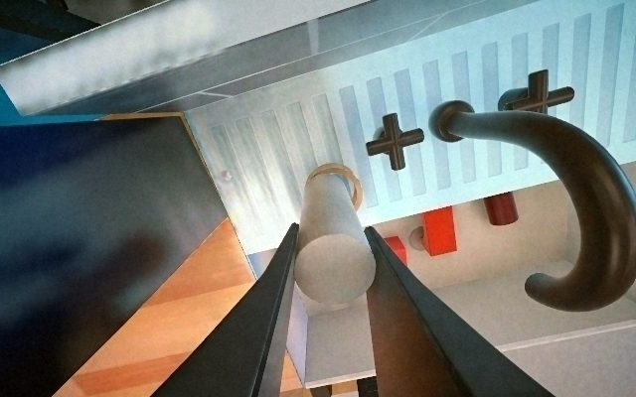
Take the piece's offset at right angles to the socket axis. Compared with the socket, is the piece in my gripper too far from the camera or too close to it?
It's too close to the camera.
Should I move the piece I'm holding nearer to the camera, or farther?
I should move it farther.
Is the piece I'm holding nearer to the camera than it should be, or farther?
It's nearer than it should be.
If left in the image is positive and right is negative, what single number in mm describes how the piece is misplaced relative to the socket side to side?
+5.3 mm
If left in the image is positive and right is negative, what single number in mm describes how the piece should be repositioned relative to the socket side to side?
-5.3 mm
